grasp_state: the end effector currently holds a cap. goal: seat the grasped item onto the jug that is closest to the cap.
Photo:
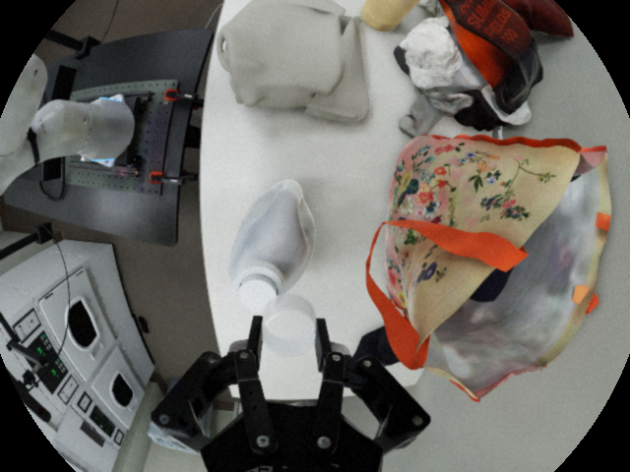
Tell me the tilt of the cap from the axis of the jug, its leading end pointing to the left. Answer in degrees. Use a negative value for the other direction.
-2
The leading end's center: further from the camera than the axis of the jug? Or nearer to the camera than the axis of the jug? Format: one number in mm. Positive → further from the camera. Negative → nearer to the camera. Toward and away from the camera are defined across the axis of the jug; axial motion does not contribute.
-16
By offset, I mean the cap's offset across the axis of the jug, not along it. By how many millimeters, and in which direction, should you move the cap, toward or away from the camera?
16 mm away from the camera
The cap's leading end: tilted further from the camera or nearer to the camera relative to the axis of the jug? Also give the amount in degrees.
10° further
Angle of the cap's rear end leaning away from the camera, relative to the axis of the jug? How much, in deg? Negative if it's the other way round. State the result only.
-10
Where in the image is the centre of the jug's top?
(257, 296)
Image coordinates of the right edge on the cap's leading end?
(316, 320)
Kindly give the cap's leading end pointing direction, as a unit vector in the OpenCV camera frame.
[-0.11, -0.15, 0.98]
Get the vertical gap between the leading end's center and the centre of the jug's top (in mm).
51
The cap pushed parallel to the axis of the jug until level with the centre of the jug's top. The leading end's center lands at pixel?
(288, 286)
